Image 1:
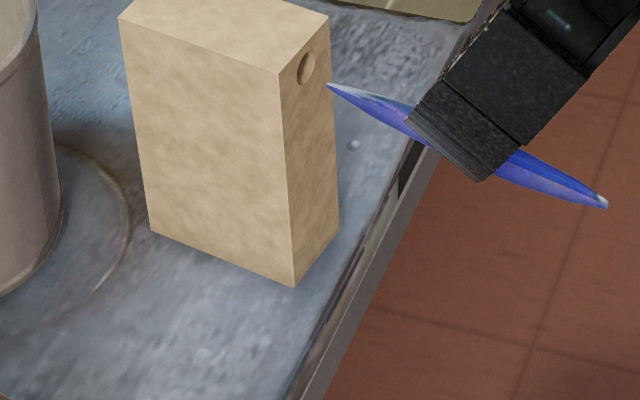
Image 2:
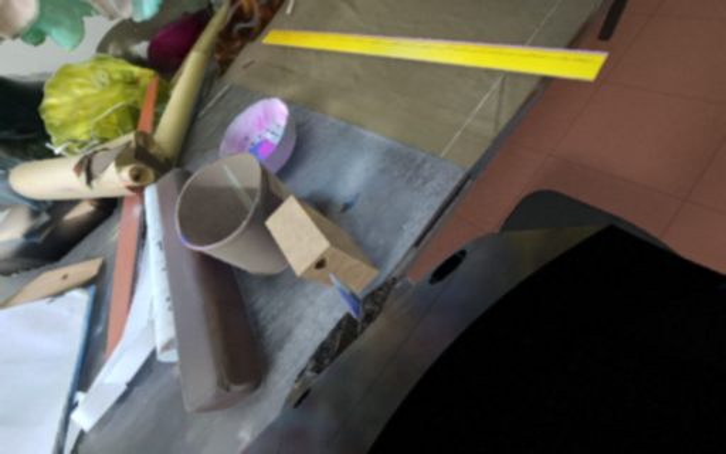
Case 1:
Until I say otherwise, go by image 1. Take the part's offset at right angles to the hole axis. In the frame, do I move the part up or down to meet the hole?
up
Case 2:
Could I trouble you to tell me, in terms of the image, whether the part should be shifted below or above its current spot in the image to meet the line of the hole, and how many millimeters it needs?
Above, 2.5 mm
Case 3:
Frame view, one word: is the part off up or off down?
down
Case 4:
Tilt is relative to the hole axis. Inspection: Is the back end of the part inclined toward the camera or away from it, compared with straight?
The back end is inclined 7° away from the camera.
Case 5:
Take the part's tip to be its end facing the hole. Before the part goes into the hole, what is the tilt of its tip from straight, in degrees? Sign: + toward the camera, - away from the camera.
+7°
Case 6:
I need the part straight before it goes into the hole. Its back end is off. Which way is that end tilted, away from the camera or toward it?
Away from the camera.
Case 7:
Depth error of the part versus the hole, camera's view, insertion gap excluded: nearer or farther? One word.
farther
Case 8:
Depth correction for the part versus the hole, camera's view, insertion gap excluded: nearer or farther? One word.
nearer
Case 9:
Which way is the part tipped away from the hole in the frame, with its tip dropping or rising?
rising
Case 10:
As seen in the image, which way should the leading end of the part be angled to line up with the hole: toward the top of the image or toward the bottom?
bottom
